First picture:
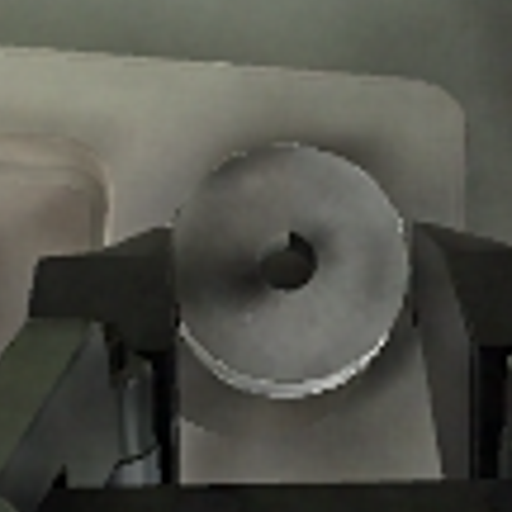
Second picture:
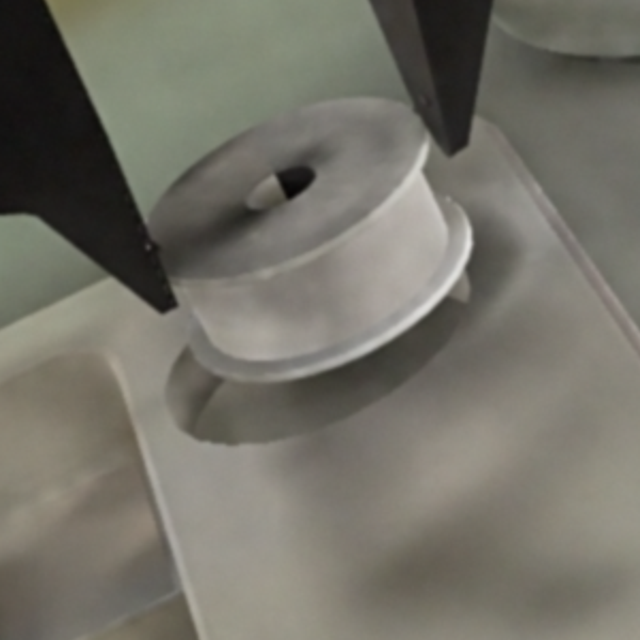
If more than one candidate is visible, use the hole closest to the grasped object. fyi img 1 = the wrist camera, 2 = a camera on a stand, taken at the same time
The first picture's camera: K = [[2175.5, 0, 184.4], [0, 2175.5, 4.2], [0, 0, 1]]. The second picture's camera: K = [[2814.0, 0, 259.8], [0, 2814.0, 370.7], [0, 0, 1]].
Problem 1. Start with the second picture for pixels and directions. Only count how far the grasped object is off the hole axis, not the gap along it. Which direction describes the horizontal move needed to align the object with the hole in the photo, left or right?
Left
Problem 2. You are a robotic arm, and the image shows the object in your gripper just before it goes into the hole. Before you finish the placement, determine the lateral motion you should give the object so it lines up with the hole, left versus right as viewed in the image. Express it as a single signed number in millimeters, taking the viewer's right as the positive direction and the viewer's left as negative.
-3 mm
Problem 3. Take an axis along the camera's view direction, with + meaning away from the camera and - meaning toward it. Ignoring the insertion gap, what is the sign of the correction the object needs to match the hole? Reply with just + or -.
-
